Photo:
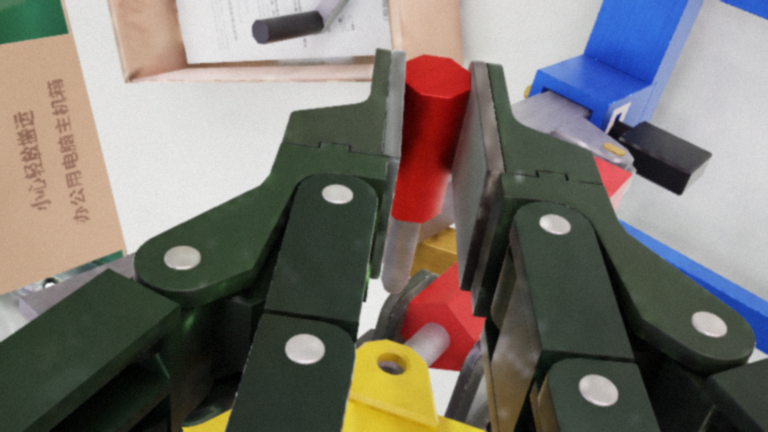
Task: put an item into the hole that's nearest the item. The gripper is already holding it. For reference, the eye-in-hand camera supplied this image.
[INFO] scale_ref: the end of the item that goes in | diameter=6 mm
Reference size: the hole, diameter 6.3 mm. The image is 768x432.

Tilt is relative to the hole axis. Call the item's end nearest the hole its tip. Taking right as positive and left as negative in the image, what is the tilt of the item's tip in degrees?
3°
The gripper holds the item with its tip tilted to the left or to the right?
The tip is tilted to the right.
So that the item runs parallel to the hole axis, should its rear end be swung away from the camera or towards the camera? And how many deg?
away, 14°
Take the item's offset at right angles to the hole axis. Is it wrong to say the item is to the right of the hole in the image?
Yes
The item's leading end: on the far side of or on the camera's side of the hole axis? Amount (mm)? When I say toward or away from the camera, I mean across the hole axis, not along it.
far side, 14.1 mm
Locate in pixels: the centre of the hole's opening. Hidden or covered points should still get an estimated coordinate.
(392, 361)
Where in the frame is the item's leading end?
(393, 286)
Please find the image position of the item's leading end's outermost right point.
(404, 289)
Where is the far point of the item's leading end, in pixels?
(395, 277)
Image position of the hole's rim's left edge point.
(377, 357)
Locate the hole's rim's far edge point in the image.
(395, 352)
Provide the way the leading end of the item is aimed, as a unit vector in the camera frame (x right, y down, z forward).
[-0.12, 0.70, 0.70]
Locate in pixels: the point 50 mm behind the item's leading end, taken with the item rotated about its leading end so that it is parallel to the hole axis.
(457, 77)
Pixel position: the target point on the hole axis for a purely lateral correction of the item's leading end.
(402, 331)
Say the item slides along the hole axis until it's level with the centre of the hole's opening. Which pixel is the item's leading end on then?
(384, 315)
